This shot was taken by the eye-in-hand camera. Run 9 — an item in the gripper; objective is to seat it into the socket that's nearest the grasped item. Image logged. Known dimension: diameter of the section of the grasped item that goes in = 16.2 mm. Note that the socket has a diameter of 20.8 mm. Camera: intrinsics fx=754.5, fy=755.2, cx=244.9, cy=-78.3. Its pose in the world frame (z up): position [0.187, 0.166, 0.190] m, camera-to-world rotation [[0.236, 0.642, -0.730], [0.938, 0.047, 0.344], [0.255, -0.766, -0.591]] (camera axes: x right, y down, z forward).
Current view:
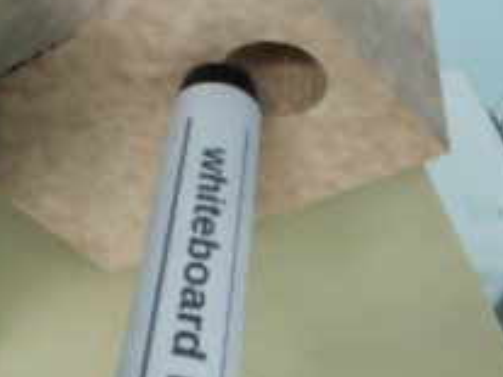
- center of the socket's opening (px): (272, 80)
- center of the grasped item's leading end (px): (220, 85)
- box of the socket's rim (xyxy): [217, 41, 328, 117]
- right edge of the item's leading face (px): (259, 90)
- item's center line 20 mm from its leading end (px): (207, 176)
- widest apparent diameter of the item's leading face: 78 px
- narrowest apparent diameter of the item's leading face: 52 px
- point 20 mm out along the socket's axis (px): (263, 170)
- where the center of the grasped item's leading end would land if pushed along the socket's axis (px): (221, 79)
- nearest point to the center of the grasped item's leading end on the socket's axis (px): (272, 86)
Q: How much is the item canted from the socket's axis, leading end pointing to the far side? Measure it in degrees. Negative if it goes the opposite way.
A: -0.1
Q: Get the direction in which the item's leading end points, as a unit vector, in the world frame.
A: [-0.94, 0.33, 0.00]
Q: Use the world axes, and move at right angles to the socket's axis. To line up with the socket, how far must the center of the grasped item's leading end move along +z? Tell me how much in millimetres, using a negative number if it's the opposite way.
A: 3.3
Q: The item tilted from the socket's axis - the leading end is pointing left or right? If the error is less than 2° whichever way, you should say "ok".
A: ok
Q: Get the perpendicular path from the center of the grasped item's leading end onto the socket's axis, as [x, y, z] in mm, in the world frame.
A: [3.2, 8.7, 3.3]
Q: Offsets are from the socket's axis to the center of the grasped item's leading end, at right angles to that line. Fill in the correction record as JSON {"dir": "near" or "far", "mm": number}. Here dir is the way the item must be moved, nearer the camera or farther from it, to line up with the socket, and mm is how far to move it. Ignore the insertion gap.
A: {"dir": "near", "mm": 1.7}
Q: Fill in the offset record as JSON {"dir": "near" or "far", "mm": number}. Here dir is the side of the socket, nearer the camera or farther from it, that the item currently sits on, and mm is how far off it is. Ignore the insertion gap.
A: {"dir": "far", "mm": 1.7}
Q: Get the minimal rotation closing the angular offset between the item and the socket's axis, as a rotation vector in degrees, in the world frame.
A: [0, 0, -1]
